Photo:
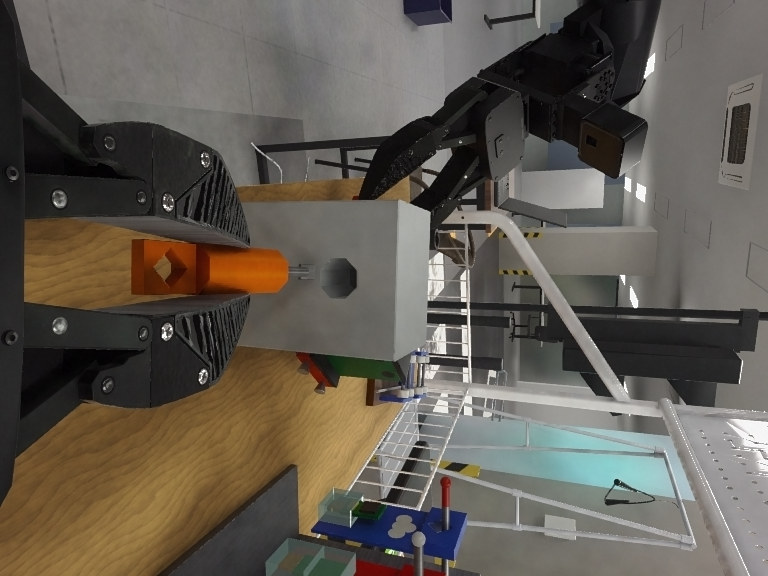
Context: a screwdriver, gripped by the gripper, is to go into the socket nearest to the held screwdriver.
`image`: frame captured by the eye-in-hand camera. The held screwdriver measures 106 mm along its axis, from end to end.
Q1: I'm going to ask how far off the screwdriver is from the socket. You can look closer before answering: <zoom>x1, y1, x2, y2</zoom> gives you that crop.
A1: <zoom>210, 190, 370, 350</zoom>
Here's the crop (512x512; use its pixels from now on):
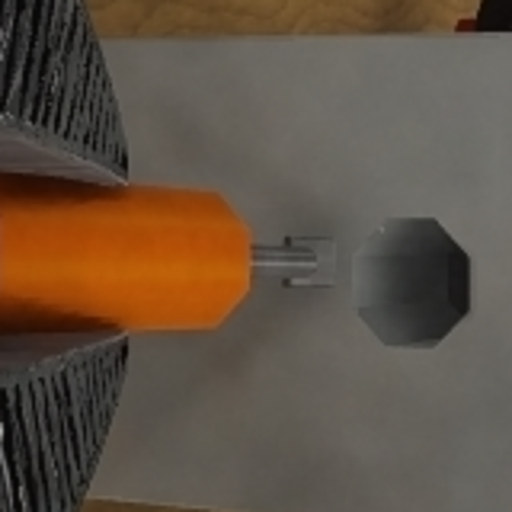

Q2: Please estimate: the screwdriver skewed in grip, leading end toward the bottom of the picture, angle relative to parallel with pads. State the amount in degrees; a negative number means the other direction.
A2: 0

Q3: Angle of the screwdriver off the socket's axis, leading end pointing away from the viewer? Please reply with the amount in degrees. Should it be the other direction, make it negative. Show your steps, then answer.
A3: Leading end at (331, 263)
50 mm back along its center line: (130, 257)
If it were straight, that would be at (152, 267)
The difference has a component of 22.3 px away from the viewer
At about 6.4 px/mm, that's 22.3 / 6.4 = 3.5 mm
Its tail end leans asin(3.5 / 50) = 4° that way, so its leading end points toward the viewer
Answer: -4

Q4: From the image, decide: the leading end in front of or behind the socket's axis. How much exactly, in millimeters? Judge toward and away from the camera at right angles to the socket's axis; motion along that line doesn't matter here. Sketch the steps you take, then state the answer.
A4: Leading end at (331, 263), socket at (410, 283)
Gap along the axis ≈ 5.2 mm
Pushed straight in, it lands at (346, 263)
Its miss has a component of 62.3 px away from the viewer
Scale that way ≈ 5.49 px/mm
Offset = 62.3 / 5.49 = 11.3 mm
Answer: behind, 11.3 mm

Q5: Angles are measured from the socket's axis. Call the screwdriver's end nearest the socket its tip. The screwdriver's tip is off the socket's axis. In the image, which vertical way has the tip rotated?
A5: Down

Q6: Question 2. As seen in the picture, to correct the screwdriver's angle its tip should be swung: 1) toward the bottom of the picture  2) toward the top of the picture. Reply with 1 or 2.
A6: 2

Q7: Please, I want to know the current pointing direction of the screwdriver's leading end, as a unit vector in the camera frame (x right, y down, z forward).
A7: [0.41, -0.01, 0.91]
